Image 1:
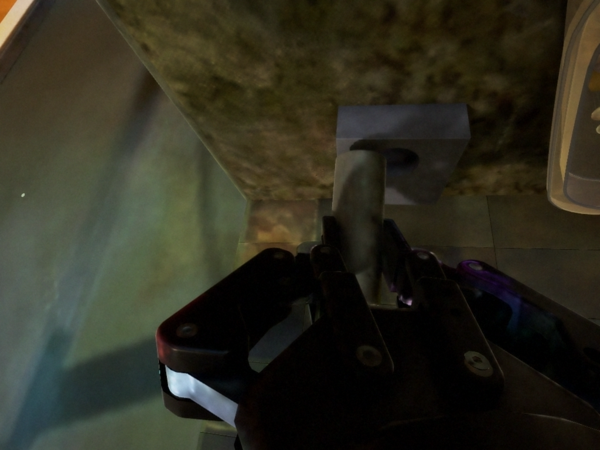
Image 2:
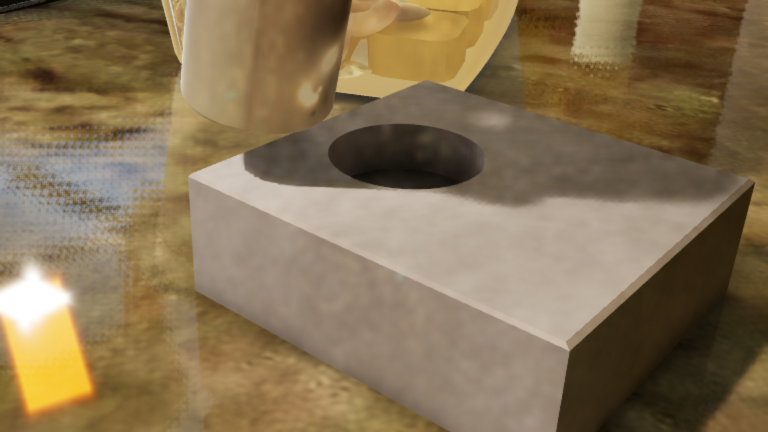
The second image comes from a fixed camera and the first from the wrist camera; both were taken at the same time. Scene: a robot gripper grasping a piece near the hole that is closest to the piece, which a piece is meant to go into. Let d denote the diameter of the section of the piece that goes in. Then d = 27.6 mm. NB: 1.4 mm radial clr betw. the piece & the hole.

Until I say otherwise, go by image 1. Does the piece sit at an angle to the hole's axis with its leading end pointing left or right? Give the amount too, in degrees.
2° right
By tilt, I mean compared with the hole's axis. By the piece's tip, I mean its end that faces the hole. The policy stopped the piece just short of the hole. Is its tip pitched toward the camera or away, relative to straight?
Its tip is pitched toward the camera.
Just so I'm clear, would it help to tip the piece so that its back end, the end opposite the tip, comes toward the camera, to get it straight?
Yes
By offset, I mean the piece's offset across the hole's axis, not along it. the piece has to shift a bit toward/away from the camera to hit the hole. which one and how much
away, 21 mm
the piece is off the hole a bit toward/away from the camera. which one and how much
toward, 21 mm
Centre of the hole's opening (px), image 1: (393, 163)
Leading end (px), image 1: (360, 160)
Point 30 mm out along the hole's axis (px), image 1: (394, 206)
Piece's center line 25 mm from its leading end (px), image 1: (358, 203)
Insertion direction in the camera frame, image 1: [0.10, -0.91, 0.40]
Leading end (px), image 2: (257, 95)
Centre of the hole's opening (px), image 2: (407, 154)
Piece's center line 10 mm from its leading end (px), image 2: (263, 45)
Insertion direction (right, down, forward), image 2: [-0.04, 0.88, 0.47]
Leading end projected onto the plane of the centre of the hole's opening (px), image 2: (259, 155)
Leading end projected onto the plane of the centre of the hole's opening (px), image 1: (361, 142)
